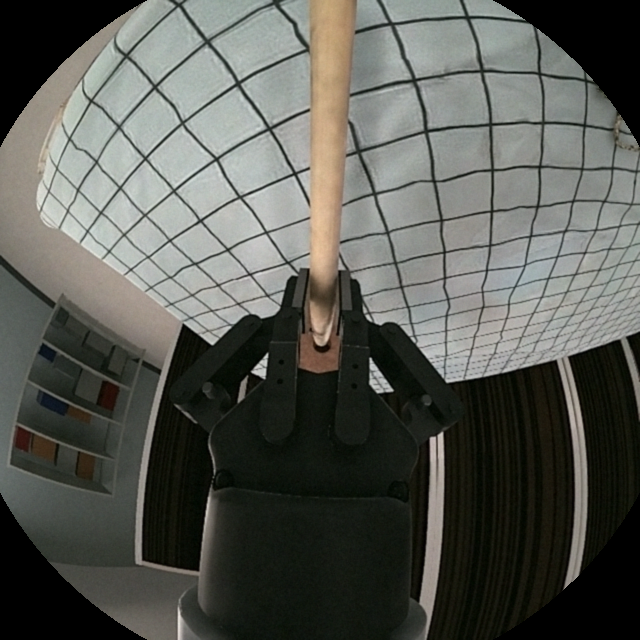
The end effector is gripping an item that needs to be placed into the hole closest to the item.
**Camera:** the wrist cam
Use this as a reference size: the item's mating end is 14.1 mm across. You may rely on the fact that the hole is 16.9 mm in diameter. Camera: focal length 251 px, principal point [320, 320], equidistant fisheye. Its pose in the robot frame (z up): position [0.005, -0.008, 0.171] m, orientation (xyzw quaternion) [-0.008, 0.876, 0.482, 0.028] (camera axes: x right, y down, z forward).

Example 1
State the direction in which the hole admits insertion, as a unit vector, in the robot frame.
[0.00, 1.00, 0.00]

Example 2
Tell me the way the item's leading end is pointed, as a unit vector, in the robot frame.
[0.03, 1.00, 0.07]

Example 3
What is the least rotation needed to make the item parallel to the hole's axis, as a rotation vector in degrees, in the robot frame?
[-4, 0, 1]

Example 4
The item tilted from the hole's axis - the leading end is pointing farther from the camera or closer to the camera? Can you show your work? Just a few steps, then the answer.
If it were straight, the item would be seen about 28° from end-on
It's seen about 32° from end-on
Its back end leans 32 - 28 = 4° farther from the camera, so its leading end points closer to the camera
Final answer: closer

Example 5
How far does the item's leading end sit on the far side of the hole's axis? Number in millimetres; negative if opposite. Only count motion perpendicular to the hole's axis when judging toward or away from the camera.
-2.2

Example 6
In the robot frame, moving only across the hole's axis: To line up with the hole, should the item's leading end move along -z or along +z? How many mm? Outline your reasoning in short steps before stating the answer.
Move right ≈ 0.7 mm, along [-1.00, 0.00, -0.07]
Move farther from the camera ≈ 2.2 mm, along [0.07, 0.00, -1.00]
z: 0.7 × -0.07 + 2.2 × -1.0 = -2.2 mm
Final answer: 2.2 mm -z
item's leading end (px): [321, 340]
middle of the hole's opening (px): [322, 344]
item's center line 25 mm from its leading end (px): [322, 323]
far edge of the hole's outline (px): [322, 336]
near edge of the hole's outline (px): [322, 352]
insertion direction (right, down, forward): [0.01, 0.54, 0.84]
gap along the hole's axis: 11.5 mm
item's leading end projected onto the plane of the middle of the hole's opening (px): [321, 346]
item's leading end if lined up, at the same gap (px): [322, 338]
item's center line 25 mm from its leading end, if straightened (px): [321, 325]
